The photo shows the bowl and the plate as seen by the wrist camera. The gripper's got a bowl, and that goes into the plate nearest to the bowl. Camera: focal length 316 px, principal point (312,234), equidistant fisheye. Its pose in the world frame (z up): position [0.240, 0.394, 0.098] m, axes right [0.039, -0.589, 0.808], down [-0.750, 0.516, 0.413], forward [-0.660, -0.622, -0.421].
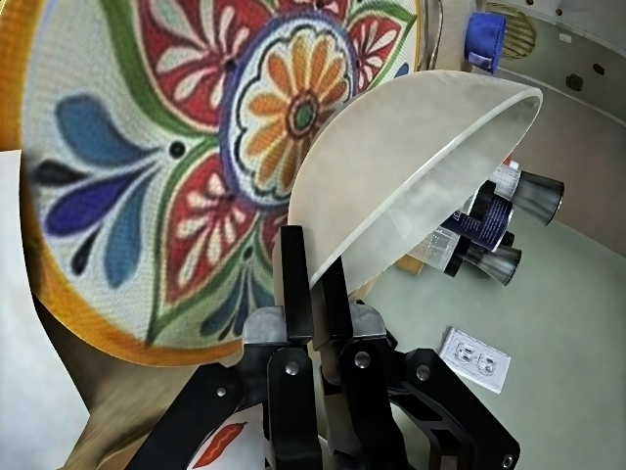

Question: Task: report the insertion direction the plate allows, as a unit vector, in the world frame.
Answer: [0.00, 0.00, -1.00]
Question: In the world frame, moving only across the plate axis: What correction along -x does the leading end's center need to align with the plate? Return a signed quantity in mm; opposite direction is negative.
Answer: -5.6
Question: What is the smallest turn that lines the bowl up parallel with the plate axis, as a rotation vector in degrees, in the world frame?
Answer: [14, 21, 0]
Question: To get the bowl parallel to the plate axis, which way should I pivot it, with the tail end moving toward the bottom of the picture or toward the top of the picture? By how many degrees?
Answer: up, 25 degrees
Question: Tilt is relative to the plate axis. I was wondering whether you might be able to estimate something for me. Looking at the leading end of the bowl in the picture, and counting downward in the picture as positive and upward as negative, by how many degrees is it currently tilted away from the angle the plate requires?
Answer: -25°
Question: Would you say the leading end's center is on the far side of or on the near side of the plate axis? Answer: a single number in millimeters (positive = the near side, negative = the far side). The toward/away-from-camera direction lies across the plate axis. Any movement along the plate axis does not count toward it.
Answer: -13.9
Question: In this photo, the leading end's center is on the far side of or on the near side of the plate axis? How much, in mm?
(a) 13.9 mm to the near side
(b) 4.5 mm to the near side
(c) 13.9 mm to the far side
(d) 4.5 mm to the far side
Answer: c
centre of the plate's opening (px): (319,124)
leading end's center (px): (356,134)
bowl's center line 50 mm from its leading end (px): (425,210)
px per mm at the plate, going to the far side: 1.1
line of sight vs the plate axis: 59 degrees
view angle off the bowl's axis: 64 degrees
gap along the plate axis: 13.6 mm
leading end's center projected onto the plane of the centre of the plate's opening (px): (333,127)
